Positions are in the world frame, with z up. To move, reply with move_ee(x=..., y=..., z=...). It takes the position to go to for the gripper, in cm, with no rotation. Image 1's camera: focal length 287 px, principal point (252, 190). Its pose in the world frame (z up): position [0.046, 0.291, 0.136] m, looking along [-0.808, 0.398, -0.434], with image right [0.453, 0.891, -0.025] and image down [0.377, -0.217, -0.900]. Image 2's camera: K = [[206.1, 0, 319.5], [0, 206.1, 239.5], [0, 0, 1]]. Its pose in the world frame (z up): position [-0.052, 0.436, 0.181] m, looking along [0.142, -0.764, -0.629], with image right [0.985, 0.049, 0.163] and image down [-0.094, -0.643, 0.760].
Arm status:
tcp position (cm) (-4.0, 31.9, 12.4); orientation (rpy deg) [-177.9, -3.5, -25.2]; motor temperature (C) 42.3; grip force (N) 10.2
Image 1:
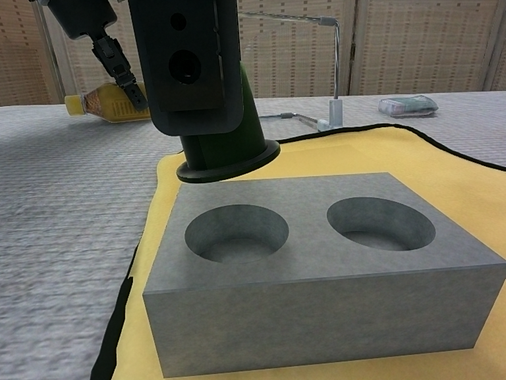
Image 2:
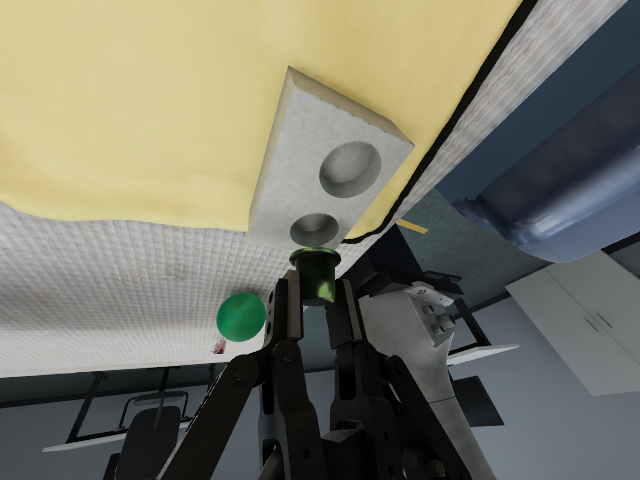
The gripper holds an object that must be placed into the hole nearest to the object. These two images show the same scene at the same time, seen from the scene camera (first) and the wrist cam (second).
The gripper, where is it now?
(-4.0, 31.9, 12.4)
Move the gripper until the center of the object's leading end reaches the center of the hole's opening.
move_ee(x=-3.7, y=31.9, z=10.0)
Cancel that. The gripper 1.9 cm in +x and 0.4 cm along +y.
move_ee(x=-2.1, y=32.3, z=12.4)
